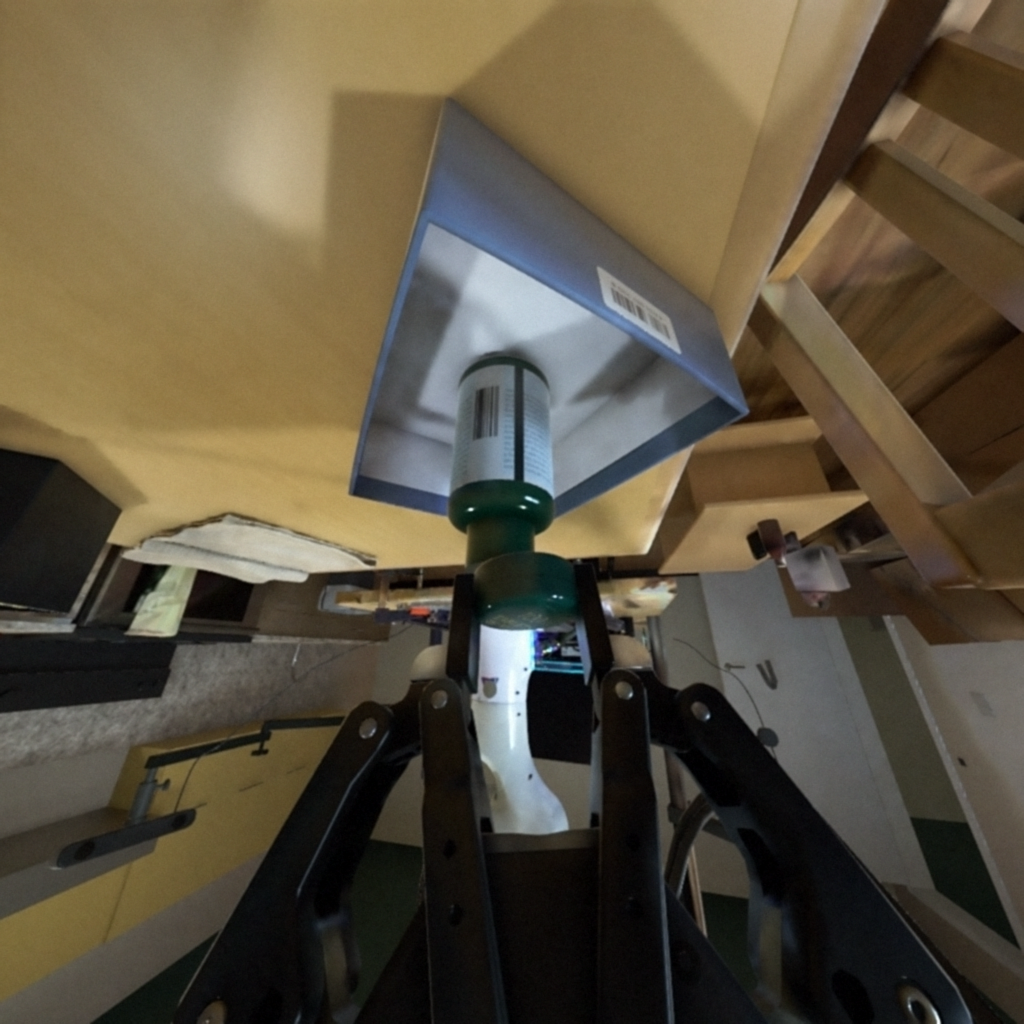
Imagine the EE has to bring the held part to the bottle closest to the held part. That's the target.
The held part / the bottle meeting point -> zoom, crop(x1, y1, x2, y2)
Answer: crop(420, 480, 670, 730)
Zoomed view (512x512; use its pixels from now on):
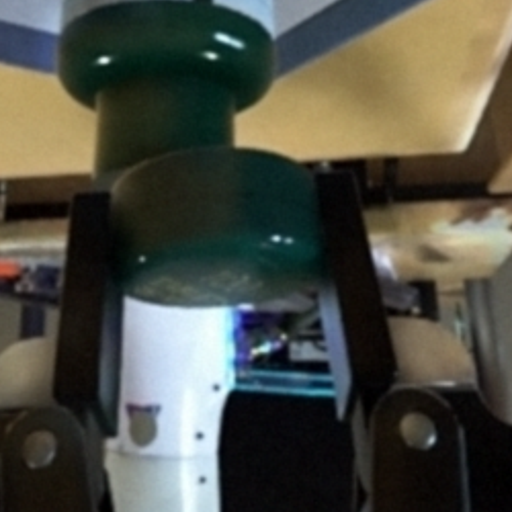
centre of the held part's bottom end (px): [212, 190]
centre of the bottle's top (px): [163, 185]
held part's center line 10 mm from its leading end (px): [216, 240]
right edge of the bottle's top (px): [236, 186]
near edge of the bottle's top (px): [161, 166]
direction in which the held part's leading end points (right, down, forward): [-0.05, -0.83, 0.55]
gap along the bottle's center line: 4 mm
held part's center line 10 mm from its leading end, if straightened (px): [212, 243]
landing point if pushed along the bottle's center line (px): [212, 170]

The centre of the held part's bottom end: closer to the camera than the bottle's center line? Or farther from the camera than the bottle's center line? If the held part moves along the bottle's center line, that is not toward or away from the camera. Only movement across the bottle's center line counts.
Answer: closer

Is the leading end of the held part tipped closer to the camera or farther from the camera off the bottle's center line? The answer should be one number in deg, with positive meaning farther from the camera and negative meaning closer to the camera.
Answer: 10

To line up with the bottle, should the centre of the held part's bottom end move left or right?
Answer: left

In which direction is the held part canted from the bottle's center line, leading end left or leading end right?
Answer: left

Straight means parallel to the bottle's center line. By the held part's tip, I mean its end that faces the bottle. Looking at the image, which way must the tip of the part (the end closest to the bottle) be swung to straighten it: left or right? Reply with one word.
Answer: right
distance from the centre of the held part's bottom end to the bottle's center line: 16 mm
